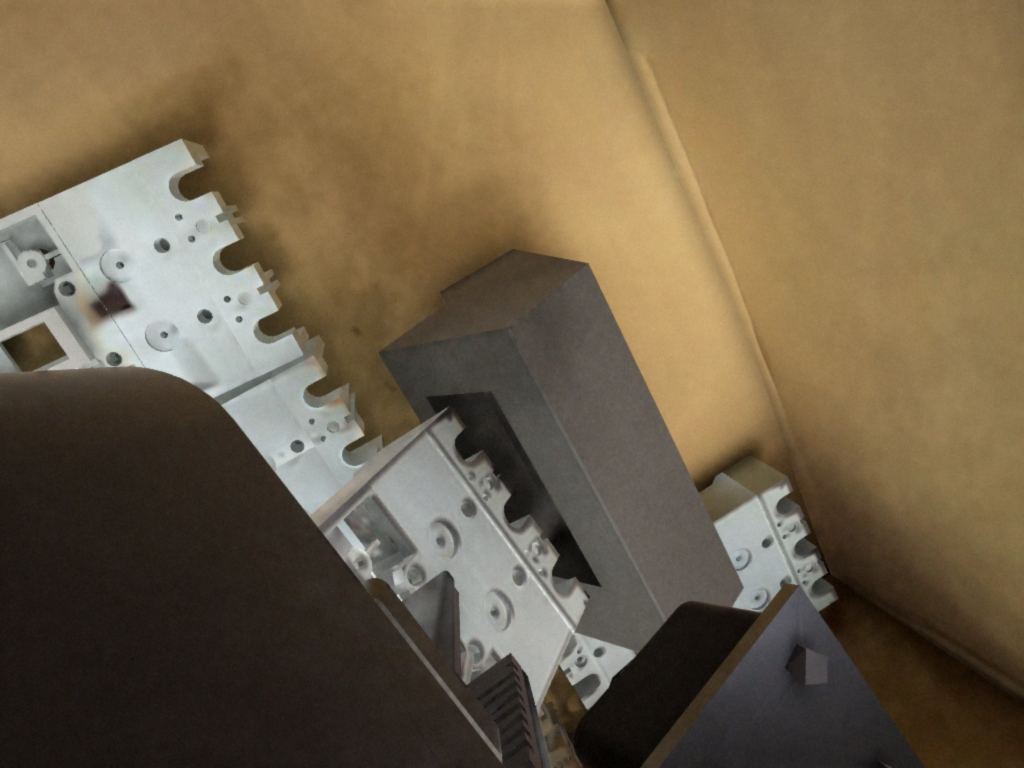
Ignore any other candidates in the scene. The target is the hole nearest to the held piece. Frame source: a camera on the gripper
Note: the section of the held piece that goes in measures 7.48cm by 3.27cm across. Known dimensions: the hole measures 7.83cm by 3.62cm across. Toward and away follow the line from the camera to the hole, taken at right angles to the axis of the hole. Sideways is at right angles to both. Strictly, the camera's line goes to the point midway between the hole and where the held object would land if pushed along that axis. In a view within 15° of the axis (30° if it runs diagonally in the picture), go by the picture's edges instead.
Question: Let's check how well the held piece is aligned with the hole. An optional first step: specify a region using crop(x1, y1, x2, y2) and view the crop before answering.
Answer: crop(340, 310, 680, 650)
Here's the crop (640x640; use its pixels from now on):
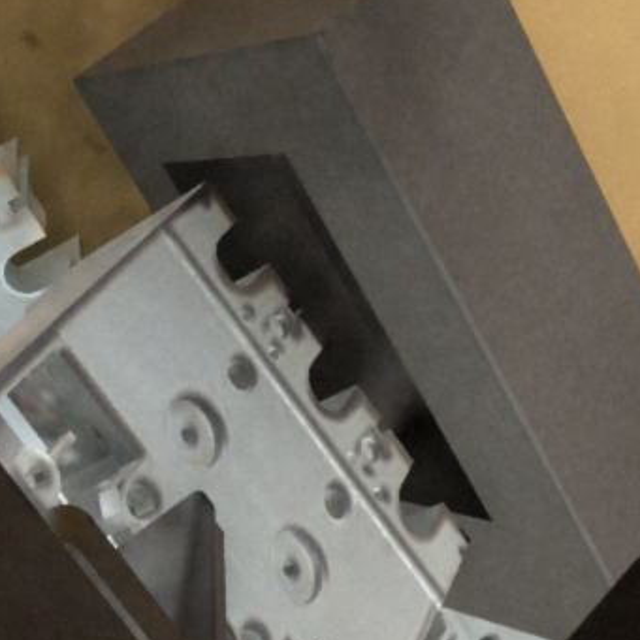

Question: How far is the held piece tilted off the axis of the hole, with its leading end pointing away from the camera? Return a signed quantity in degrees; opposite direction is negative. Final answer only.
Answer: 23.7

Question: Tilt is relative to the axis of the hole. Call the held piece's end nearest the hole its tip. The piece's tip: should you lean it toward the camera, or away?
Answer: toward

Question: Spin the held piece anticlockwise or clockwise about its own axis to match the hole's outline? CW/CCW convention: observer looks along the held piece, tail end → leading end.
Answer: Clockwise

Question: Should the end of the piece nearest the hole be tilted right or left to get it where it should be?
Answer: right

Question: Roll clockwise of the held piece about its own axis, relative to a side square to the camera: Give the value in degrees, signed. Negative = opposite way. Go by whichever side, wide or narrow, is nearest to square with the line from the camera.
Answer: 21.2
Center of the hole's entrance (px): (325, 341)
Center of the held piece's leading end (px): (271, 397)
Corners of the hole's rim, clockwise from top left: (161, 163), (284, 153), (493, 522), (358, 491)
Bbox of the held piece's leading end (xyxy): [80, 179, 470, 591]
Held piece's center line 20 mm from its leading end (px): (220, 467)
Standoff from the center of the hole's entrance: 15.1 mm
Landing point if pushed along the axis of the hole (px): (326, 341)
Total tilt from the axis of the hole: 24.2 degrees
